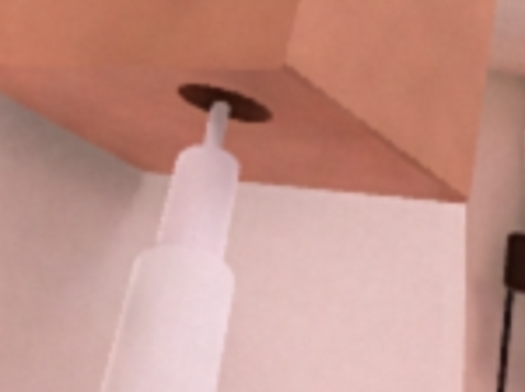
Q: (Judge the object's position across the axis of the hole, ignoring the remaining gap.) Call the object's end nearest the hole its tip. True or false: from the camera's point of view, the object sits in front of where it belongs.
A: True
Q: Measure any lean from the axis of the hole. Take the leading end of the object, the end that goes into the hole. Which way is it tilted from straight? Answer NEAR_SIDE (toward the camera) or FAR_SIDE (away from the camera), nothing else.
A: FAR_SIDE
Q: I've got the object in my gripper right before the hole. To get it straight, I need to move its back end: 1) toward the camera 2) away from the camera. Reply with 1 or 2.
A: 2
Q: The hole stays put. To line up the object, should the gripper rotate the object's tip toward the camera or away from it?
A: Rotate the tip 20.4° toward the camera.
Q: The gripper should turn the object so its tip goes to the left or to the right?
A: So the tip goes to the right.
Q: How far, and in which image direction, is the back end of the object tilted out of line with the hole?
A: 3.8° to the right
